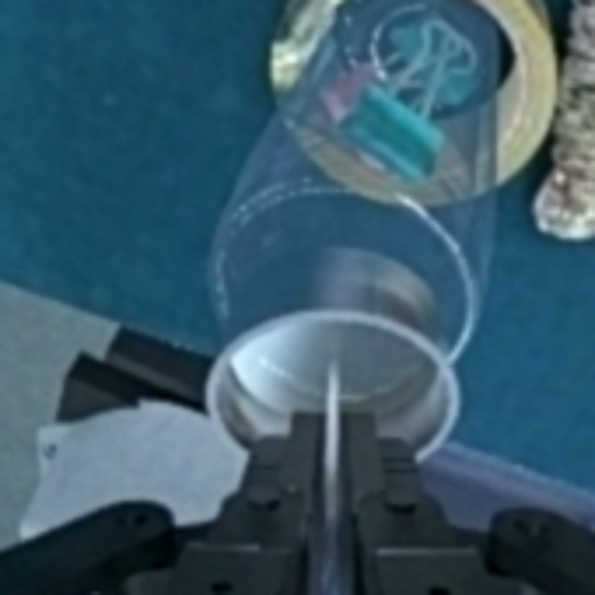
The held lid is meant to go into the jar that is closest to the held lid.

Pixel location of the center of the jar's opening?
(340, 301)

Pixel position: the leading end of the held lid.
(333, 333)

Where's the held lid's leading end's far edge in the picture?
(312, 404)

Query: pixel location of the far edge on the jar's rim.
(315, 386)

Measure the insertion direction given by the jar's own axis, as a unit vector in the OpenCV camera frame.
[0.21, -0.68, 0.70]

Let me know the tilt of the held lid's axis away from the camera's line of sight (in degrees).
42.9 degrees

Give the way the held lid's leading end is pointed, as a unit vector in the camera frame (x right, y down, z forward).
[0.04, -0.74, 0.67]

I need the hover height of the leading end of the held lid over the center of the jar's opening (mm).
6.3 mm

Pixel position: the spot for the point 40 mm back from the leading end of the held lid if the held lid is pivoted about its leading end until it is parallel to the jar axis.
(294, 469)

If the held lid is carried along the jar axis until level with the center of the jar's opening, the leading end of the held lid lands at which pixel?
(338, 316)

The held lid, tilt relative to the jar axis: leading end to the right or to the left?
left

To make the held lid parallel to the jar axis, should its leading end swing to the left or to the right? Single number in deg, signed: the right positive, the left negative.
10.4

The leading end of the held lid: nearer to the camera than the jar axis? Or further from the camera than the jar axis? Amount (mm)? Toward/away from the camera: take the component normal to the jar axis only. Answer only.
further, 4.3 mm

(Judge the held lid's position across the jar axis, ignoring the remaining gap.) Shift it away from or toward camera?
Toward

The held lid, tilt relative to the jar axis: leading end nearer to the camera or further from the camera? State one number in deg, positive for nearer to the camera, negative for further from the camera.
1.8
